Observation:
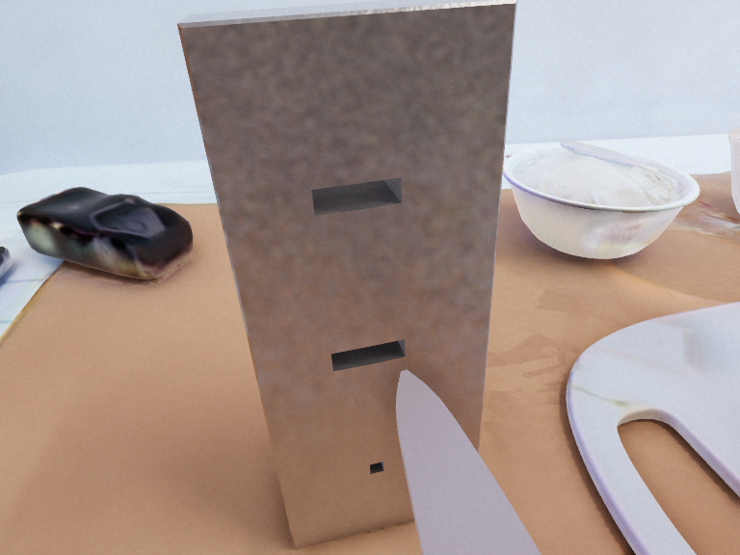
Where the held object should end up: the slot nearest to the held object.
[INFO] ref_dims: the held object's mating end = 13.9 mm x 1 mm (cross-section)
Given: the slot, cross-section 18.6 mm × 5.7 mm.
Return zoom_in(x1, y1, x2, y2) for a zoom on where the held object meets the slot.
zoom_in(200, 175, 580, 555)
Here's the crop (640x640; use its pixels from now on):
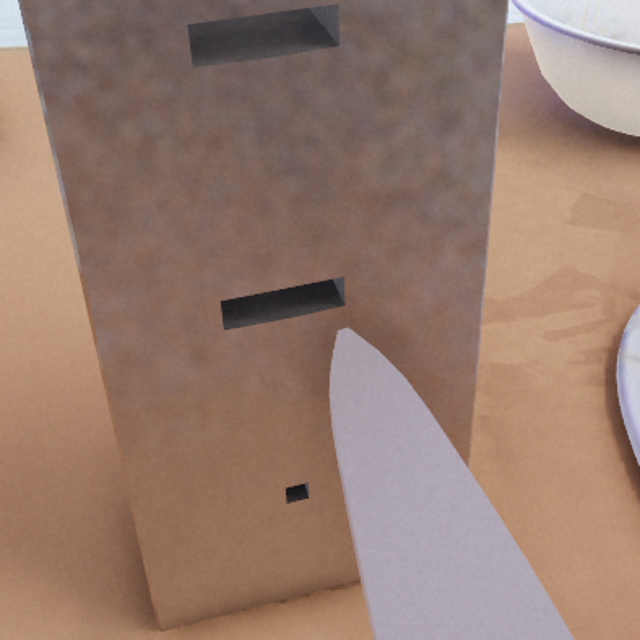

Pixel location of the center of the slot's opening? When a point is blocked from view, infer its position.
[284, 304]

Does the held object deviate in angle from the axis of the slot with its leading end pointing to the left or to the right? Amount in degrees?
1 deg right

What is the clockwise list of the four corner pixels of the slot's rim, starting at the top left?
[220, 301], [344, 276], [345, 306], [224, 331]

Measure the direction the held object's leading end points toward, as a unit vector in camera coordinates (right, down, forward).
[-0.24, -0.54, 0.81]

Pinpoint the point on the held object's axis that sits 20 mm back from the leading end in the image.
[395, 453]

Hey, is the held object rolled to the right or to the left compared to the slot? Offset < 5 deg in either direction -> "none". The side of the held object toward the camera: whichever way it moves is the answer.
right

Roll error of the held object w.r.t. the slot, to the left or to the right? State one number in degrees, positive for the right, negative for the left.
11

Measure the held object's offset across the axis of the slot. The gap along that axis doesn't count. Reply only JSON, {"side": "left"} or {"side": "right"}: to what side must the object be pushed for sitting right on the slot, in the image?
{"side": "left"}

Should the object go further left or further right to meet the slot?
left

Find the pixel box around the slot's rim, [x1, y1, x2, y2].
[220, 276, 345, 331]

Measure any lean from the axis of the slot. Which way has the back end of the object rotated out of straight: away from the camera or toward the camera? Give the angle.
Away from the camera, 3°

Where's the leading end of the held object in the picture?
[343, 330]

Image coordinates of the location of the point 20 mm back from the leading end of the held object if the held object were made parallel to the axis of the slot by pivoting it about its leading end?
[397, 445]

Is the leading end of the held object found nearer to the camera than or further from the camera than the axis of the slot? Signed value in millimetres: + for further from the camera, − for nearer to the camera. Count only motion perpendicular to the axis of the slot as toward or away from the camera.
-3.6

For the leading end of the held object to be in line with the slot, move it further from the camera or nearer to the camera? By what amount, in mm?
3.6 mm further

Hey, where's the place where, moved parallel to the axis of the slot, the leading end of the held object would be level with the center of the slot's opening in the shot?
[315, 269]

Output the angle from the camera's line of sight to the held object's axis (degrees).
47
